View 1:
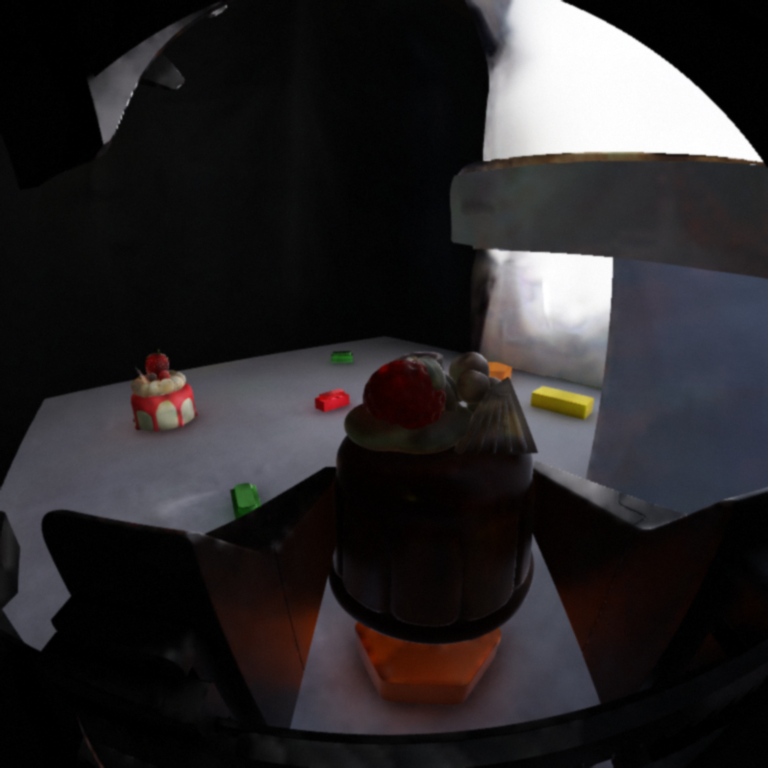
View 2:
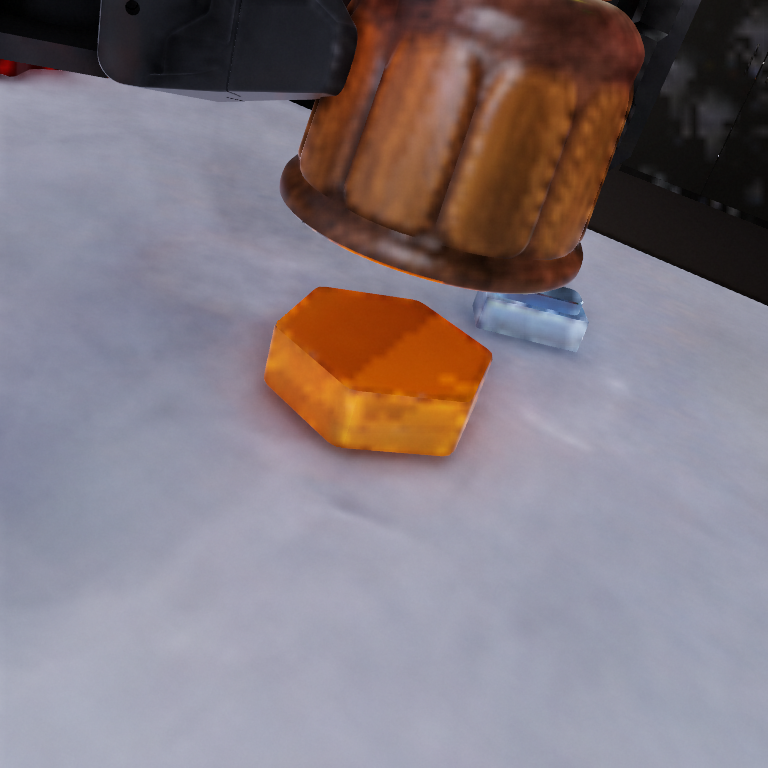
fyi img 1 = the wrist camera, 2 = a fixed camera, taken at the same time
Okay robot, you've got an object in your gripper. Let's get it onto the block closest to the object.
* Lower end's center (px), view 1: [432, 566]
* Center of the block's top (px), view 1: [428, 630]
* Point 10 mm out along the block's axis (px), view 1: [430, 613]
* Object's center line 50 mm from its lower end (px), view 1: [439, 419]
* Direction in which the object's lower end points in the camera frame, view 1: [0.02, 0.96, 0.28]
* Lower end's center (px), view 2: [430, 224]
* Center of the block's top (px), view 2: [388, 338]
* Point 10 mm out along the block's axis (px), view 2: [400, 299]
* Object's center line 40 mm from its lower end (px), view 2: [495, 18]
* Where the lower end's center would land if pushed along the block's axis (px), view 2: [393, 346]
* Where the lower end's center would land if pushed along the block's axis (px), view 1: [427, 623]
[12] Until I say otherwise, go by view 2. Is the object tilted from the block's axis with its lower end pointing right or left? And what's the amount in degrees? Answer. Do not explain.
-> Left, 1 degree
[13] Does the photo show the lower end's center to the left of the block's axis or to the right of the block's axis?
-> Right
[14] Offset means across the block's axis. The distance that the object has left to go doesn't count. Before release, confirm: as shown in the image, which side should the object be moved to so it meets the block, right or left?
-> Left
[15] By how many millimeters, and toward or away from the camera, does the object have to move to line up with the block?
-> 3.2 mm away from the camera.
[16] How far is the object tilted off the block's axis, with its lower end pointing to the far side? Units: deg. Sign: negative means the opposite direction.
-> 0
